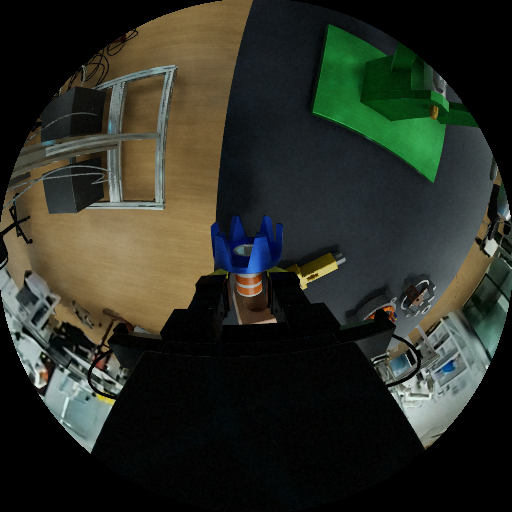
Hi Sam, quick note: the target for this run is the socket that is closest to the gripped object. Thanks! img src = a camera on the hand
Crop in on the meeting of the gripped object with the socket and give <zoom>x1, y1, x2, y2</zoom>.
<zoom>180, 180, 330, 330</zoom>
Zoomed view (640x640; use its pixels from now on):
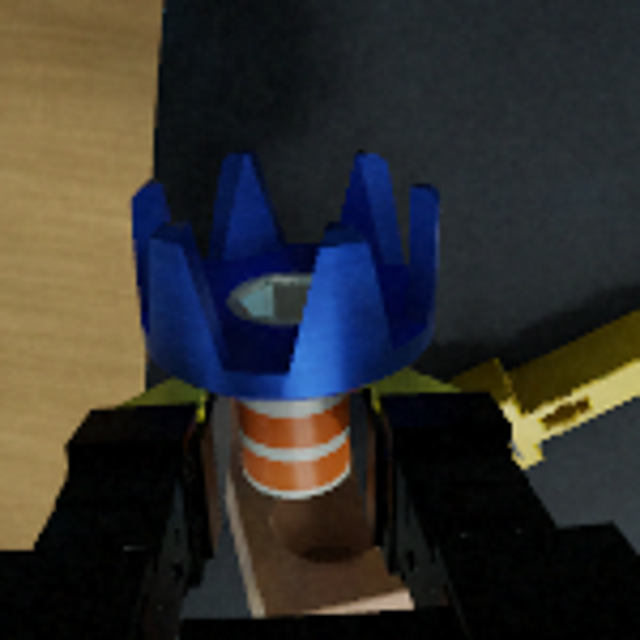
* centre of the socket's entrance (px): (328, 518)
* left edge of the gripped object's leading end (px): (243, 465)
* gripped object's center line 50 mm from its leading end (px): (285, 255)

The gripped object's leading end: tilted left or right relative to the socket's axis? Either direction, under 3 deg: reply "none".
none
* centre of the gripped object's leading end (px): (296, 463)
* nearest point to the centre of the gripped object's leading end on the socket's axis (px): (327, 456)
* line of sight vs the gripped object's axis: 52 deg
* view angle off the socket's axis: 42 deg

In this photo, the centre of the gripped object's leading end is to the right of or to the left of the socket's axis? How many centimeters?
left, 0.69 cm

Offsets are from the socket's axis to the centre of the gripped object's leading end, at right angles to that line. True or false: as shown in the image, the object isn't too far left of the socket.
False
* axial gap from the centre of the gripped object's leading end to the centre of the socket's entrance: 2.10 cm
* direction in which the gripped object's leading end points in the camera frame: [0.02, 0.89, 0.46]

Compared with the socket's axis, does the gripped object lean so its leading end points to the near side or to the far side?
near side
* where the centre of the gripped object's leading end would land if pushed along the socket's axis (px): (299, 525)
